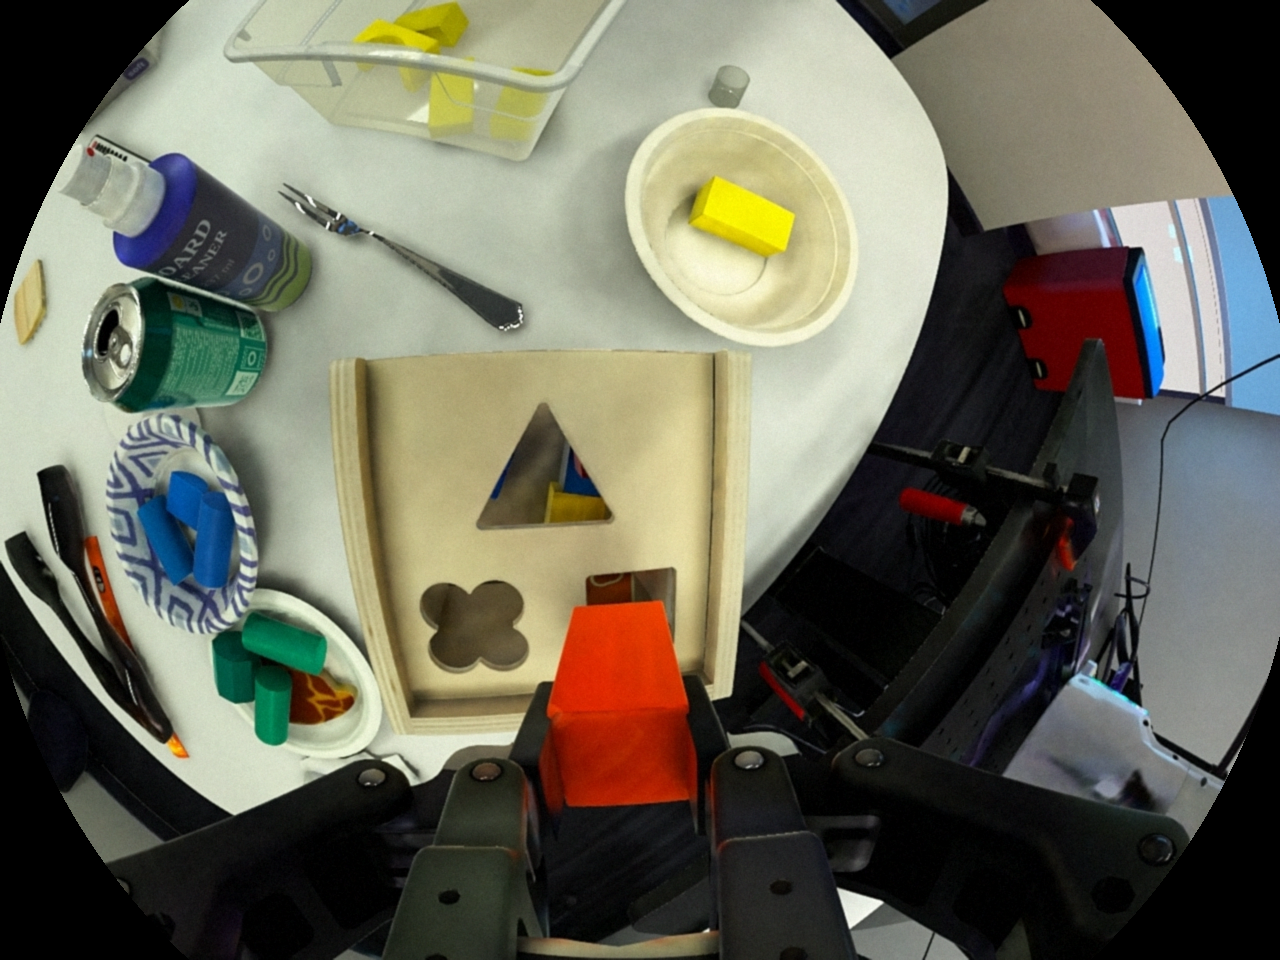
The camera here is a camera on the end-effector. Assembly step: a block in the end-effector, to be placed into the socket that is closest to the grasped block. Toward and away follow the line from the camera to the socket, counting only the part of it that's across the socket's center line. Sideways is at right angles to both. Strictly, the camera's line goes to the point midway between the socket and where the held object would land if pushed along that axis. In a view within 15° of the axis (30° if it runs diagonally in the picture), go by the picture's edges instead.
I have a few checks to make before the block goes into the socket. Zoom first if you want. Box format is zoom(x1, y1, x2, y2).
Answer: zoom(430, 540, 770, 880)
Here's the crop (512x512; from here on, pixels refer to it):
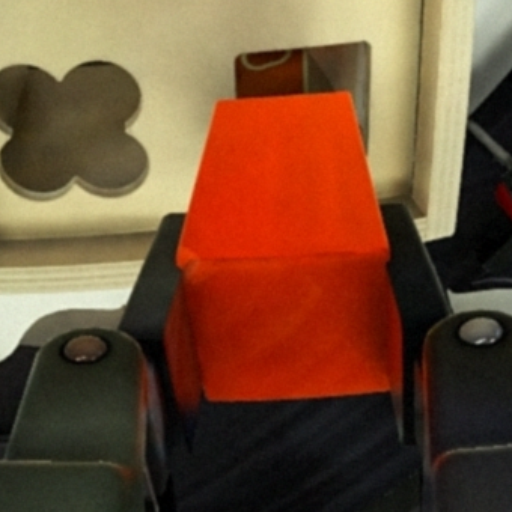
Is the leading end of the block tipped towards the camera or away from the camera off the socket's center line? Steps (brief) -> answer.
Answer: Leading end at [288, 154]
50 mm back along its center line: [292, 294]
If it were straight, that would be at [360, 305]
The difference has a component of 34.0 px towards the camera
At about 4.34 px/mm, that's 34.0 / 4.34 = 7.8 mm
Its tail end leans asin(7.8 / 50) = 9° that way, so its leading end points away from the camera
So: Away
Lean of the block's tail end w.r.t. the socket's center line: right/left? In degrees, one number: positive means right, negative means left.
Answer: -10
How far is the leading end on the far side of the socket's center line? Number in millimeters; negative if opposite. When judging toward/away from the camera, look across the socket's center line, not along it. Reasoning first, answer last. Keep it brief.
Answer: Leading end at [288, 154], socket at [304, 110]
Gap along the axis ≈ 23.8 mm
Pushed straight in, it lands at [266, 107]
Its miss has a component of 19.9 px towards the camera
Scale that way ≈ 3.42 px/mm
Offset = 19.9 / 3.42 = 5.8 mm
So: -5.8
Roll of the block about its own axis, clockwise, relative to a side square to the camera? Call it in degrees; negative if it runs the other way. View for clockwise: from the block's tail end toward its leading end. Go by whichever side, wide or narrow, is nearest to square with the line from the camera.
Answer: -4
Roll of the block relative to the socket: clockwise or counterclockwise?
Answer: Counterclockwise
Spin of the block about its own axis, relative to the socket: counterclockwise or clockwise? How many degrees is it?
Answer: Counterclockwise, 3°
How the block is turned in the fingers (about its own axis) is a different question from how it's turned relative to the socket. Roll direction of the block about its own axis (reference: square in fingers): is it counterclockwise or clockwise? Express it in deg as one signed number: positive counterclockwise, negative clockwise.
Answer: +1
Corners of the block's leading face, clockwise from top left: [215, 99], [349, 88], [357, 204], [231, 214]
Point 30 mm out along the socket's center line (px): [339, 171]
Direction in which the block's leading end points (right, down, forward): [-0.05, -0.10, 0.99]
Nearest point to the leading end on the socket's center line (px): [331, 157]
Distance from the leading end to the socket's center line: 10.0 mm
